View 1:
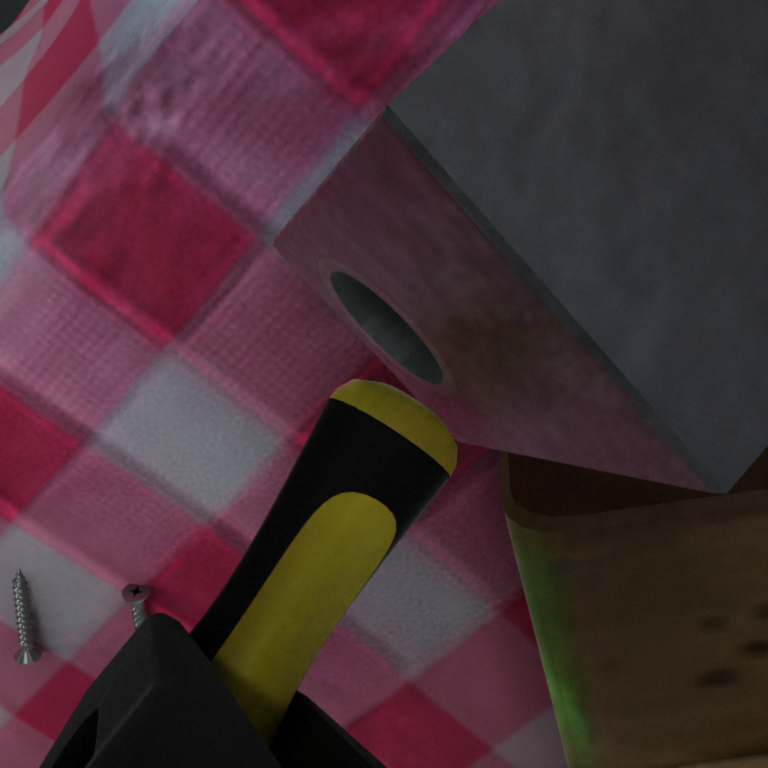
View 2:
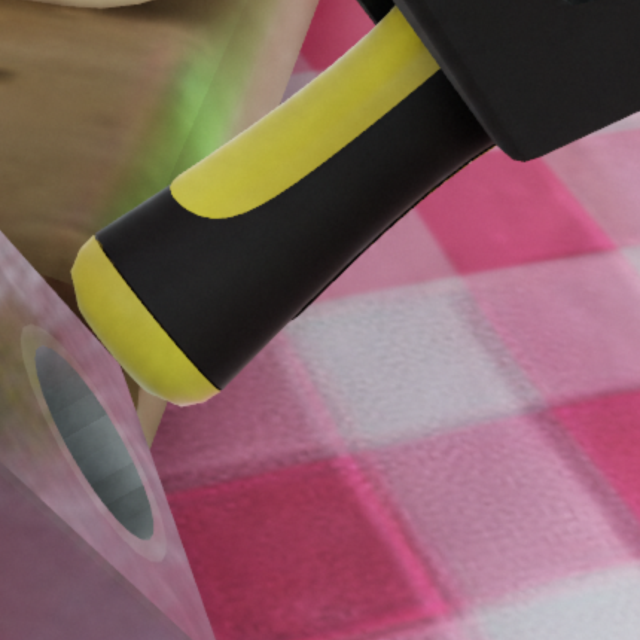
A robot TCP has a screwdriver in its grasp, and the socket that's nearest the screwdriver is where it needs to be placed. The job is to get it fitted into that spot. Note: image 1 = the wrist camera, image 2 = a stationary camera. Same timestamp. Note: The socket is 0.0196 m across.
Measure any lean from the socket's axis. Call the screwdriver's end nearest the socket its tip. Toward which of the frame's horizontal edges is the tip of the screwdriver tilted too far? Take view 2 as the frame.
Toward the bottom edge

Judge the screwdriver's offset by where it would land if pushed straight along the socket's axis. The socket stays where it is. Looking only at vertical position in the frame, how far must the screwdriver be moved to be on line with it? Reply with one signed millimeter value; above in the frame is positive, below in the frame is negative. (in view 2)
-6.5 mm

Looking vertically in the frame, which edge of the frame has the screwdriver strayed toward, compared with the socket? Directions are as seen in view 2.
The top edge

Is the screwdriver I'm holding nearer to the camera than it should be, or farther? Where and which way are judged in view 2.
It's farther than it should be.

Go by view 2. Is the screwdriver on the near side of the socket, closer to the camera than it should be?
No

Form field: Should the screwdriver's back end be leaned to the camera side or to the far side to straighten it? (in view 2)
The back end should be leaned 6° to the camera side.

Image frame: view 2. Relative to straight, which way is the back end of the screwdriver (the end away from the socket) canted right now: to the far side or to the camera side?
Far side
